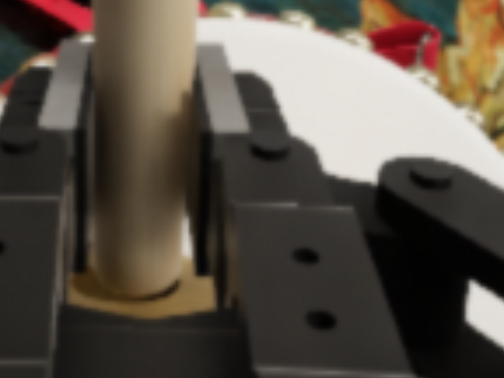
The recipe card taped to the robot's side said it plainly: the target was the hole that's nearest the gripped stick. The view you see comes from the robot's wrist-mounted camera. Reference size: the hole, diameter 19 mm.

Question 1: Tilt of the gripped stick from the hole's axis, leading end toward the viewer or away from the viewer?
Away

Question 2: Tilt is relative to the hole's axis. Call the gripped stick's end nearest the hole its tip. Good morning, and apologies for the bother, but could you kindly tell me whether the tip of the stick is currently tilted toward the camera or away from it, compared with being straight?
Away
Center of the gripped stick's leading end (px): (136, 268)
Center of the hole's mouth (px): (124, 280)
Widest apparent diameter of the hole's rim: 111 px
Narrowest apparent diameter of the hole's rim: 42 px
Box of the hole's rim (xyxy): [69, 261, 180, 303]
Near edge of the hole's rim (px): (124, 303)
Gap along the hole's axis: 3.5 mm
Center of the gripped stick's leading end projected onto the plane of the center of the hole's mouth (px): (136, 289)
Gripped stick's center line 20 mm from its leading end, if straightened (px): (138, 149)
